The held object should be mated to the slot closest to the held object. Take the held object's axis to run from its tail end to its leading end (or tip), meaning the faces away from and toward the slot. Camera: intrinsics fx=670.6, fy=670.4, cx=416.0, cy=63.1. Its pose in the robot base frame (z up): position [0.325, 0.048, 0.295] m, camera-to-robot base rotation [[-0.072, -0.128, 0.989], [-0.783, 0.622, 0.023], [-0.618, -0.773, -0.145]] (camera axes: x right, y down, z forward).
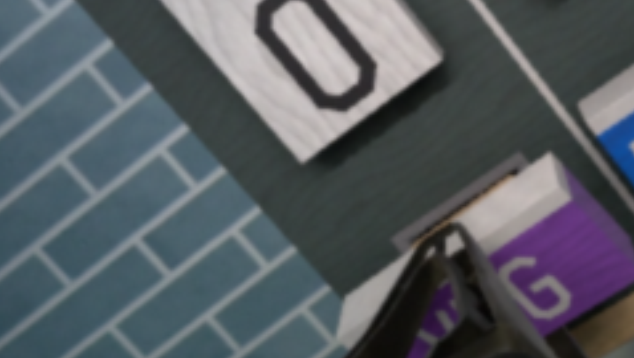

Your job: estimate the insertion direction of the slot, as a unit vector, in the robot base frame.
[0.98, -0.20, 0.01]
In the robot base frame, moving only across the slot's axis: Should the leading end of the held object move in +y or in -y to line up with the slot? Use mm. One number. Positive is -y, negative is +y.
-2
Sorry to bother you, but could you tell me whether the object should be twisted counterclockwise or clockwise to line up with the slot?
Clockwise
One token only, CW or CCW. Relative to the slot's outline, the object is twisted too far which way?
CCW
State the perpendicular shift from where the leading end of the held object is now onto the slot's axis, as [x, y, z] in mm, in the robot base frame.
[0.4, 1.7, -2.8]
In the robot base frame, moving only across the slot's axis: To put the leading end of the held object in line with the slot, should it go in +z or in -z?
-z
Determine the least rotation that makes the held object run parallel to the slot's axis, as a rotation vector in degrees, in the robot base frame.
[1, 6, 3]
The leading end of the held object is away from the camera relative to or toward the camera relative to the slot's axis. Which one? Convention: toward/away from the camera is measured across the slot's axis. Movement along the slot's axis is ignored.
Toward
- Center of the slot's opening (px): (480, 229)
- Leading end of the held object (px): (479, 224)
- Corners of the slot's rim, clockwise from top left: (407, 241), (516, 168), (555, 217), (446, 287)
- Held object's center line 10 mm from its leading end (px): (480, 244)
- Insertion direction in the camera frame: [0.08, -0.26, 0.96]
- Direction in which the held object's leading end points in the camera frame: [0.06, -0.38, 0.92]
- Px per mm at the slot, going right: 3.2
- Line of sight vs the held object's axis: 36 degrees
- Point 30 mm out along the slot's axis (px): (481, 285)
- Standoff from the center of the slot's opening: 3 mm
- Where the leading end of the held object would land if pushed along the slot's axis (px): (479, 220)
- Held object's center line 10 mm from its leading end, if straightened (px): (479, 241)
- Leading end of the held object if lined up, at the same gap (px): (480, 233)
